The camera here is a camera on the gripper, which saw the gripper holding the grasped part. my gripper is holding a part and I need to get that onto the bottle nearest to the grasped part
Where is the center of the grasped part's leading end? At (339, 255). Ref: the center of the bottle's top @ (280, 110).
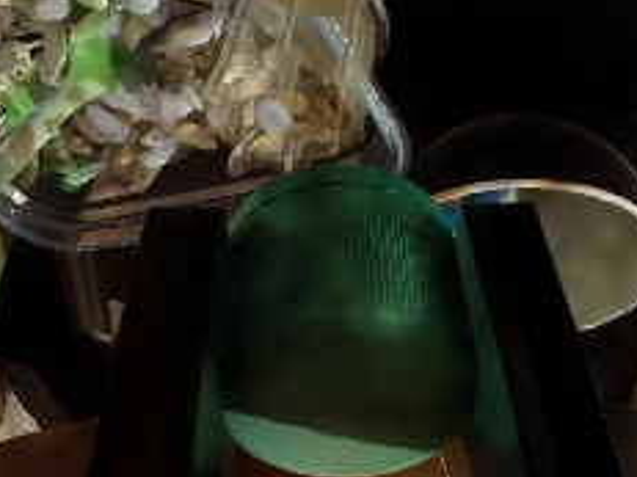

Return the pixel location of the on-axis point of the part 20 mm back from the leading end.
(346, 401)
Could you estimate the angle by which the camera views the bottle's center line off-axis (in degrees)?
48.8°
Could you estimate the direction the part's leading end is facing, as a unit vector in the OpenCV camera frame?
[-0.11, -0.51, 0.86]
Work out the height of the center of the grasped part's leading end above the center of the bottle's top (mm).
19.0 mm
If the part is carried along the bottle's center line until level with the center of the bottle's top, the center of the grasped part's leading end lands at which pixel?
(357, 124)
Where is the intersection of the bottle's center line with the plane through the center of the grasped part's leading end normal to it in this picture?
(252, 239)
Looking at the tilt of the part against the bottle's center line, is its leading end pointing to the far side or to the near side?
far side
